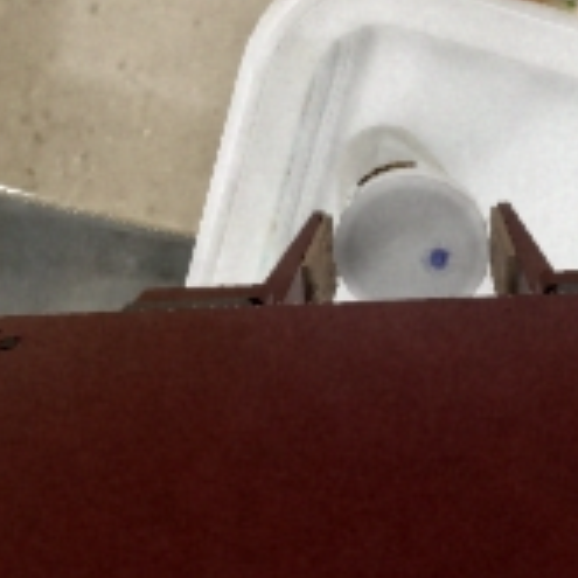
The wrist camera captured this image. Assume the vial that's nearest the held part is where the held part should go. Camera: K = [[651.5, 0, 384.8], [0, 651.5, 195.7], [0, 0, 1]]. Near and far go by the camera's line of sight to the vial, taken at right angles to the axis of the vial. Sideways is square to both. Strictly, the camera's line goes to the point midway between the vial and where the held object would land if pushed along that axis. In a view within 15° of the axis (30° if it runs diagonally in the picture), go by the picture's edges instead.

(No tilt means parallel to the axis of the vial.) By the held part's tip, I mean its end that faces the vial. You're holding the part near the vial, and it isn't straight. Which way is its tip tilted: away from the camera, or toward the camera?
away
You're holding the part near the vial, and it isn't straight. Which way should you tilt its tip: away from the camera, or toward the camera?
toward
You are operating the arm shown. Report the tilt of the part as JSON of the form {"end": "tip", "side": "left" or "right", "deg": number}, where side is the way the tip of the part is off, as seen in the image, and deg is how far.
{"end": "tip", "side": "right", "deg": 8}
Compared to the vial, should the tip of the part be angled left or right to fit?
Left.
